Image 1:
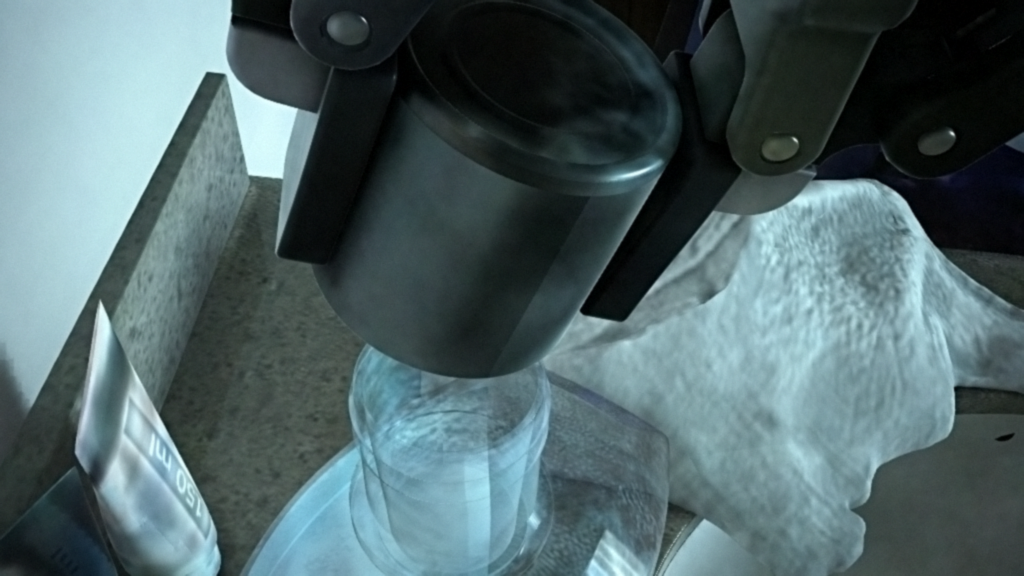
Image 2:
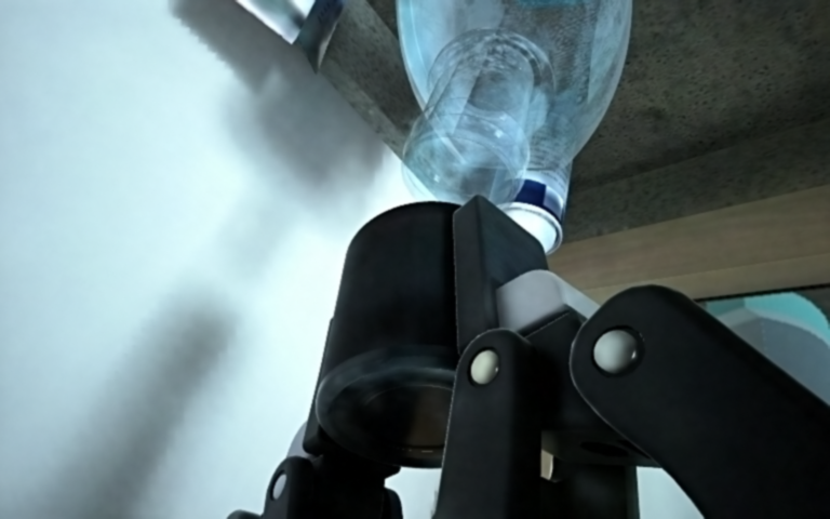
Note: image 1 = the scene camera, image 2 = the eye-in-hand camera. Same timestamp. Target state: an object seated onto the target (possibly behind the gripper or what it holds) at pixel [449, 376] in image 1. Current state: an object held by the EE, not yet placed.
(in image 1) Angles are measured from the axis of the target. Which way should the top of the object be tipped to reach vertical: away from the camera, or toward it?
away
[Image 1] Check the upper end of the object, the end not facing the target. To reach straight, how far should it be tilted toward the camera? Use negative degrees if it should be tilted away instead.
-2°
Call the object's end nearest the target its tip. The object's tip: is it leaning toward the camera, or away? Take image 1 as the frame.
away
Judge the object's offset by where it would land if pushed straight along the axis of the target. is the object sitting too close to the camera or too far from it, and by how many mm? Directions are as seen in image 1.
too close to the camera, 0.7 mm
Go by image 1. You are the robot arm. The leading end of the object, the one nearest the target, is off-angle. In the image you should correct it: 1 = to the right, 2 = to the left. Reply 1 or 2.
1
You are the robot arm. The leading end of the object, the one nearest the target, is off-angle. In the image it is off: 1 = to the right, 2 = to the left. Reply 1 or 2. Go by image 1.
2
